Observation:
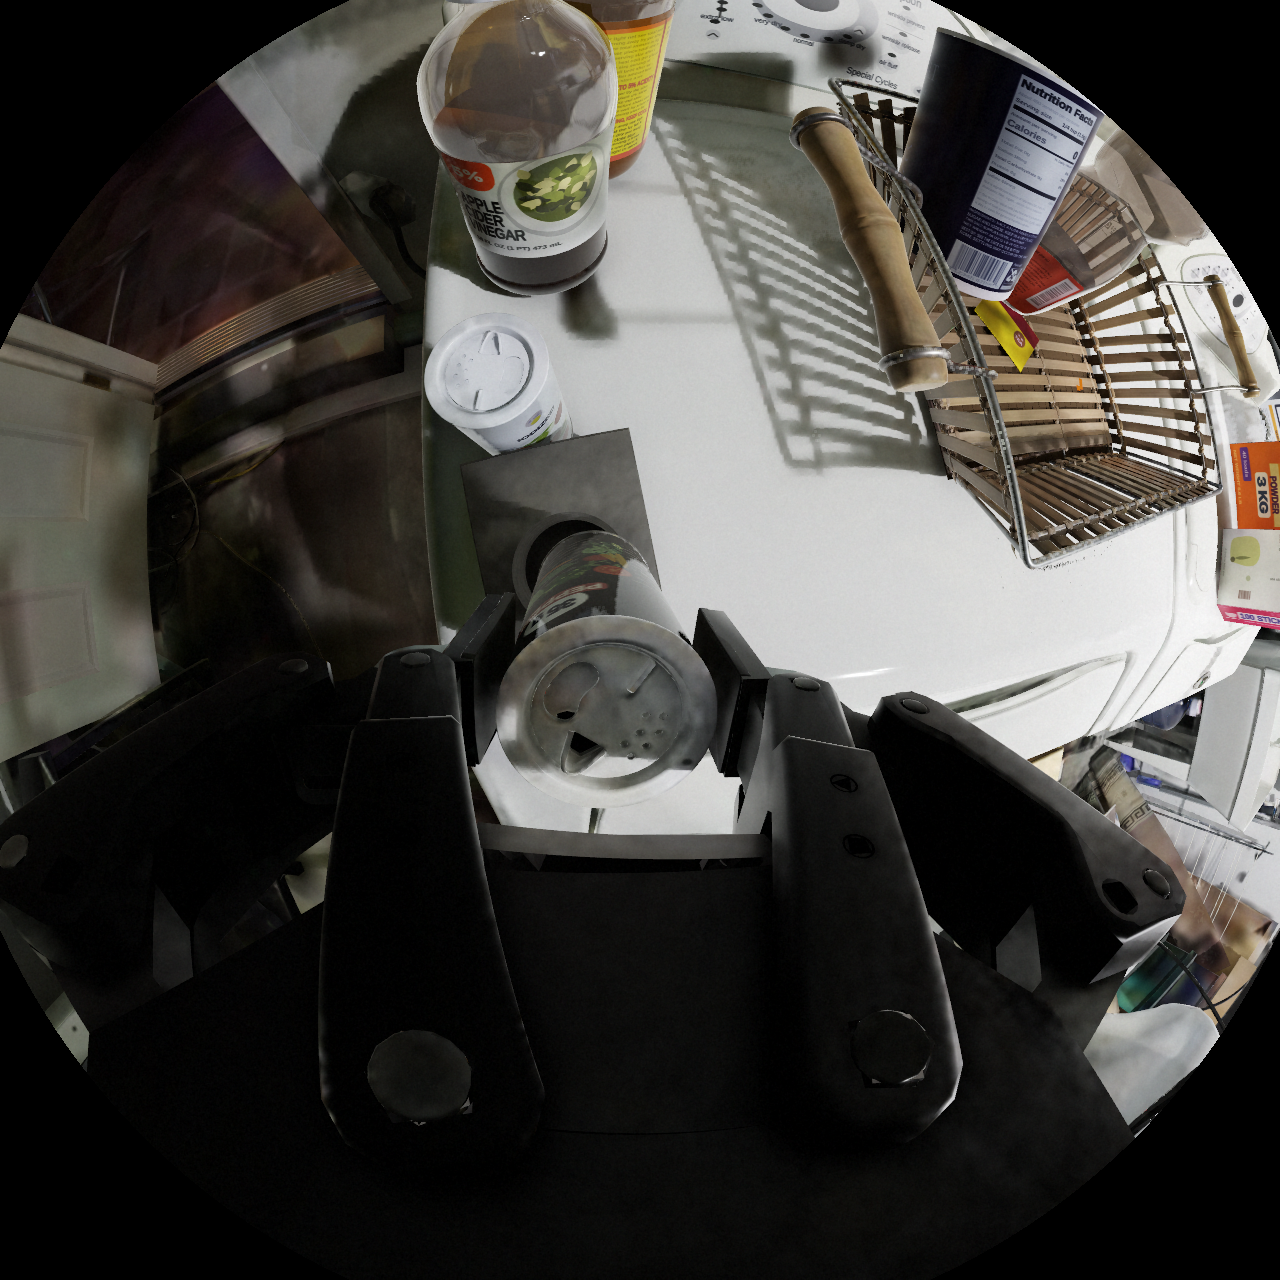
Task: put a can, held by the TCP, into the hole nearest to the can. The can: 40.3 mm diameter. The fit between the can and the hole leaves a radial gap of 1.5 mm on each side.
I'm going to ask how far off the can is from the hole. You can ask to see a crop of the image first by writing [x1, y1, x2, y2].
[410, 450, 730, 770]
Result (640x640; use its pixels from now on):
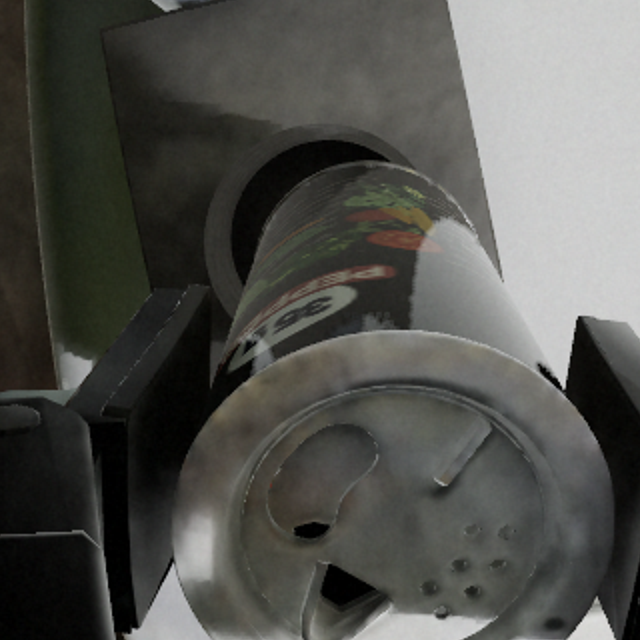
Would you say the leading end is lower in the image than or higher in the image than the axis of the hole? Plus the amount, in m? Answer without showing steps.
Lower, 0.006 m
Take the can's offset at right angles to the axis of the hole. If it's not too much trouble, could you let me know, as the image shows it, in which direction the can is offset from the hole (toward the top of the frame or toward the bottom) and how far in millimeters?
Toward the bottom of the frame, 6 mm
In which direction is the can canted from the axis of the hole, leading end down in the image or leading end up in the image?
Up
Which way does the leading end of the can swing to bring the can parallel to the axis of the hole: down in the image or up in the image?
Down
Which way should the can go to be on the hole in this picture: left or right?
left
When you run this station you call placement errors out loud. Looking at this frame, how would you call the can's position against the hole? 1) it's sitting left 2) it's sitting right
2
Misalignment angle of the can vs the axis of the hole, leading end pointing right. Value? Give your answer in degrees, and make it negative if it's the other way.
-1
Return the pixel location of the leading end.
(368, 273)
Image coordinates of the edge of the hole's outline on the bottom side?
(323, 359)
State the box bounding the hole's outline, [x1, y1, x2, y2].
[204, 123, 439, 359]
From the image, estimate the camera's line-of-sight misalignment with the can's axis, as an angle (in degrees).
15°
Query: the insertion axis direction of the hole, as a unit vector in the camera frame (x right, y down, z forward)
[-0.10, -0.16, 0.98]
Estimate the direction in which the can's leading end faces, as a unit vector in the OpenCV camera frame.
[-0.11, -0.37, 0.92]
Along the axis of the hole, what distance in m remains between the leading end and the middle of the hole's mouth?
Unclear when looking along the axis: roughly 0.000 to 0.010 m. A side view would help.
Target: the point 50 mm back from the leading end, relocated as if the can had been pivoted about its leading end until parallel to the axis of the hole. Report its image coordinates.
(370, 294)
